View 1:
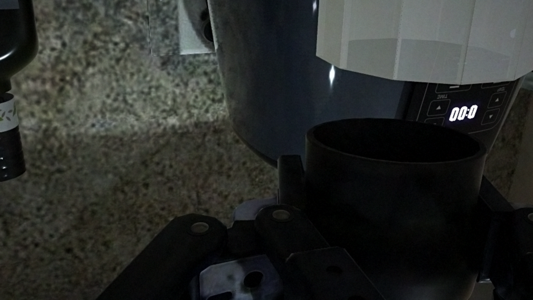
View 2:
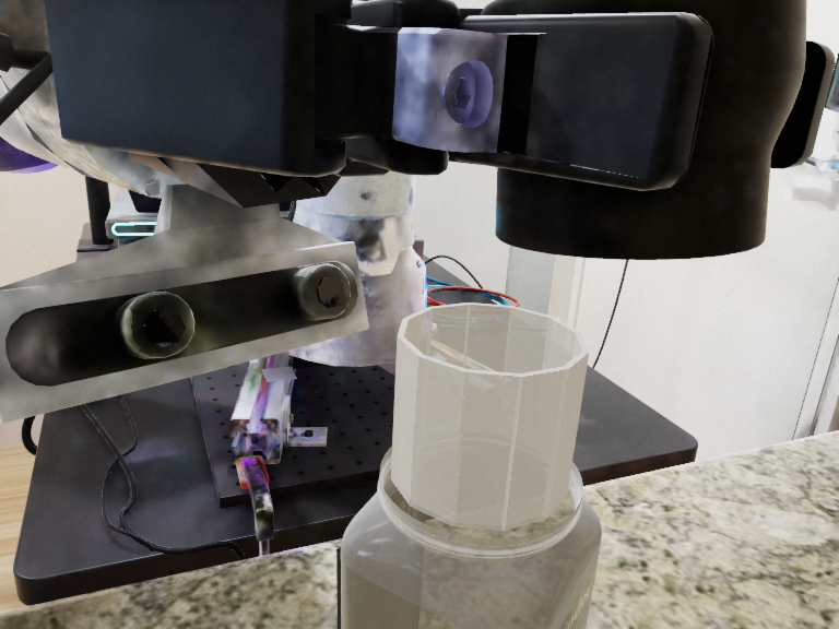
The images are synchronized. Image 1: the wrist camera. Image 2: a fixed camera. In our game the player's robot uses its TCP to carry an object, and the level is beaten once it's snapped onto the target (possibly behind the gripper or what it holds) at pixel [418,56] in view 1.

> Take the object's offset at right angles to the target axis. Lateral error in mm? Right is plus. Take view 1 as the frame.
-3.2 mm
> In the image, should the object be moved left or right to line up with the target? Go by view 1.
Right
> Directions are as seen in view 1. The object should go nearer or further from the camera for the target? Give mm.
Nearer, 25.2 mm.
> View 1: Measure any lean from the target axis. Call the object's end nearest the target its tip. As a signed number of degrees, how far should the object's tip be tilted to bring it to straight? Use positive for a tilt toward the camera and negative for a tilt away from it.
+6°
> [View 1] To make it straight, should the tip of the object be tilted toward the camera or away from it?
The tip should be tilted 6° toward the camera.
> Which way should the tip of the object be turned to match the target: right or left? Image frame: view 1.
Right
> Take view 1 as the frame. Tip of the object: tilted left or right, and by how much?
Left by 2°
